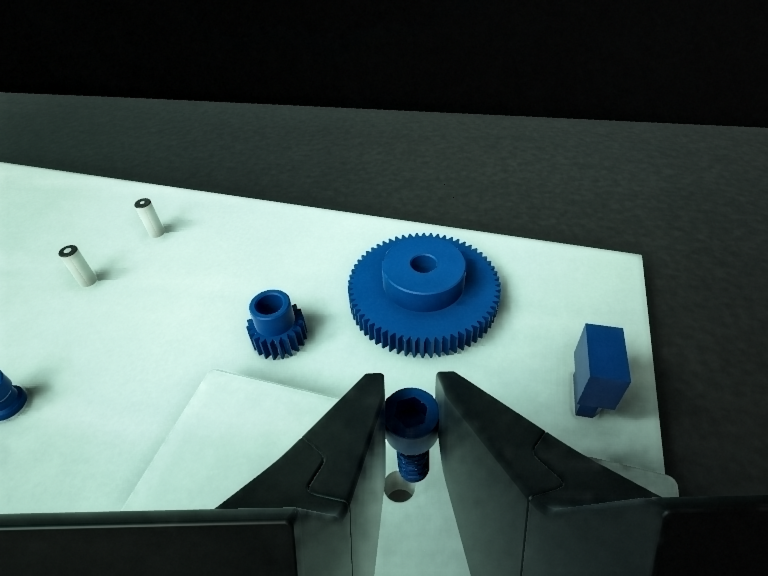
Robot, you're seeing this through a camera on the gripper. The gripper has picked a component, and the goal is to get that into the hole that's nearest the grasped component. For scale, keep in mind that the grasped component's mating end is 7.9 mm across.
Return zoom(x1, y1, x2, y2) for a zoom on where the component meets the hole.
zoom(310, 400, 480, 570)
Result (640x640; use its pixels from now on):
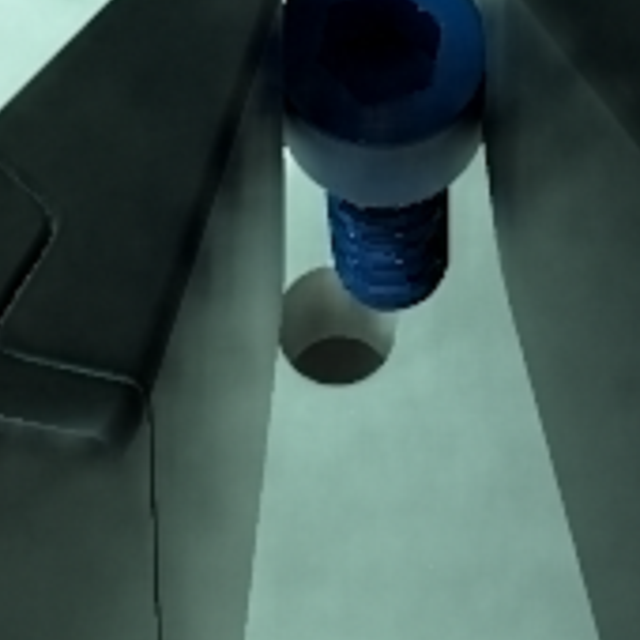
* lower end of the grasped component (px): (390, 252)
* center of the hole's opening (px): (336, 323)
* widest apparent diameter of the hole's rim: 119 px
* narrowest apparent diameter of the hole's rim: 116 px
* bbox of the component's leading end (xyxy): [331, 196, 449, 311]
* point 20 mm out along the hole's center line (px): (330, 205)
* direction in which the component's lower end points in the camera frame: [0.07, 0.69, 0.72]
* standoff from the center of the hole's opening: 1.90 cm
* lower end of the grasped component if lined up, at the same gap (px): (330, 211)
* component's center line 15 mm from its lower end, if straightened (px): (390, 148)
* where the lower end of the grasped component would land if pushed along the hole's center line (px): (390, 361)
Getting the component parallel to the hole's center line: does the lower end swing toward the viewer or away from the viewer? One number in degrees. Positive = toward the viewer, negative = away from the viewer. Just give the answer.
0
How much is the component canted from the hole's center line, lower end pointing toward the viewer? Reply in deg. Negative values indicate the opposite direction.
0
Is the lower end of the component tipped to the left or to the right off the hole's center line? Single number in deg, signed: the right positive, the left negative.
1
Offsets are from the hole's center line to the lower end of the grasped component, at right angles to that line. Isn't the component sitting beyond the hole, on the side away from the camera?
No
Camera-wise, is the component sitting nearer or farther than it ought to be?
nearer
